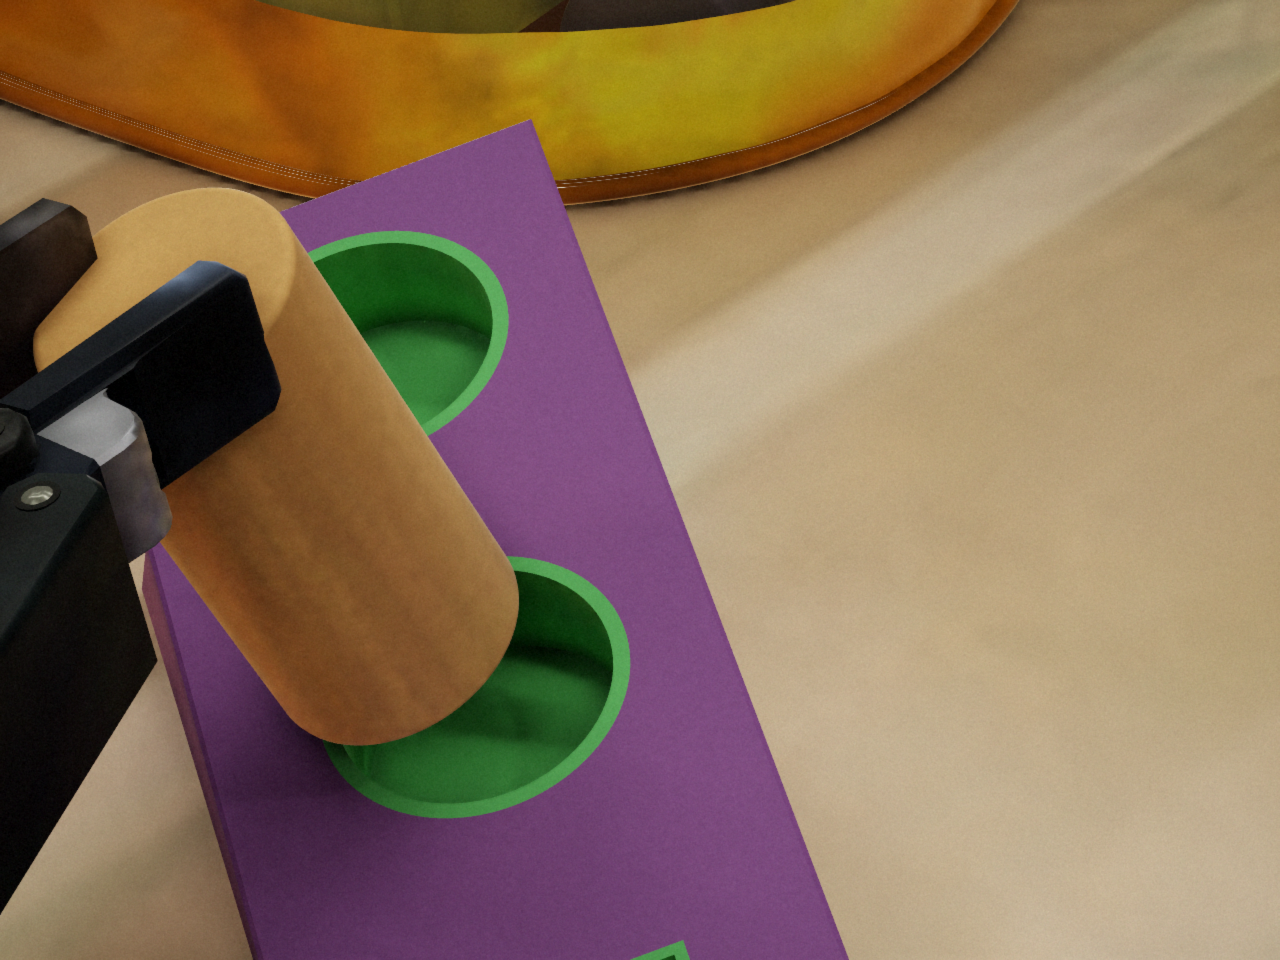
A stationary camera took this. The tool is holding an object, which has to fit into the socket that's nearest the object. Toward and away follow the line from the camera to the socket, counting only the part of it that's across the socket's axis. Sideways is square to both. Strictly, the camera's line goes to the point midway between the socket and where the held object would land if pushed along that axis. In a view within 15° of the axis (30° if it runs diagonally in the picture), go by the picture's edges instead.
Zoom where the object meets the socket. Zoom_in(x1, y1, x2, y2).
zoom_in(70, 200, 780, 910)
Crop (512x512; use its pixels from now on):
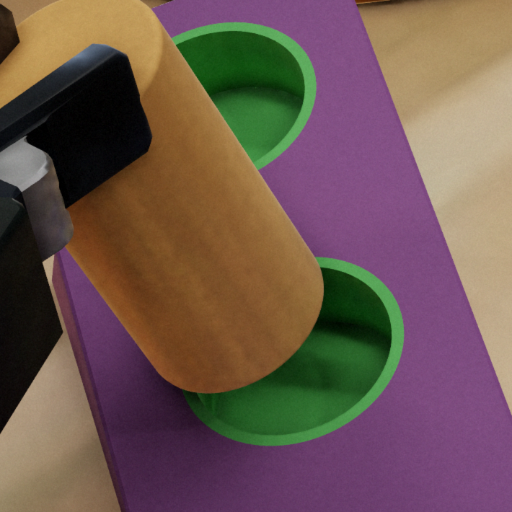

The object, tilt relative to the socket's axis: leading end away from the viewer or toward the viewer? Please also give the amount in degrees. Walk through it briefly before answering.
Leading end at (236, 315)
30 mm back along its center line: (171, 222)
If it were straight, that would be at (194, 219)
The difference has a component of 8.0 px away from the viewer
At about 3.9 px/mm, that's 8.0 / 3.9 = 2.1 mm
Its rear end leans asin(2.1 / 30) = 4° that way, so its leading end points toward the viewer
=> Toward, 4°

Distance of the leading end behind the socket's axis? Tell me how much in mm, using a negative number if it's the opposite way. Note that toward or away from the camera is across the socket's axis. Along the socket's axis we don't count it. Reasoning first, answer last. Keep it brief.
Leading end at (236, 315), socket at (291, 349)
Gap along the axis ≈ 9.8 mm
Pushed straight in, it lands at (250, 345)
Its miss has a component of 20.4 px away from the viewer
Scale that way ≈ 3.88 px/mm
Offset = 20.4 / 3.88 = 5.3 mm
=> 5.3

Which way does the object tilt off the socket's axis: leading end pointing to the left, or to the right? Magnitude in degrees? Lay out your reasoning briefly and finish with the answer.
Leading end at (236, 315)
30 mm back along its center line: (171, 222)
If it were straight, that would be at (194, 219)
The difference has a component of 22.2 px to the left
At about 5.32 px/mm, that's 22.2 / 5.32 = 4.2 mm
Its rear end leans asin(4.2 / 30) = 8° that way, so its leading end points to the right
=> Right, 8°

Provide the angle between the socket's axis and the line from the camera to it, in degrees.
40°

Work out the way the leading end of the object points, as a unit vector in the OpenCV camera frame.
[0.38, 0.61, 0.70]

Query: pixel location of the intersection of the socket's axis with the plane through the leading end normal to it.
(277, 319)
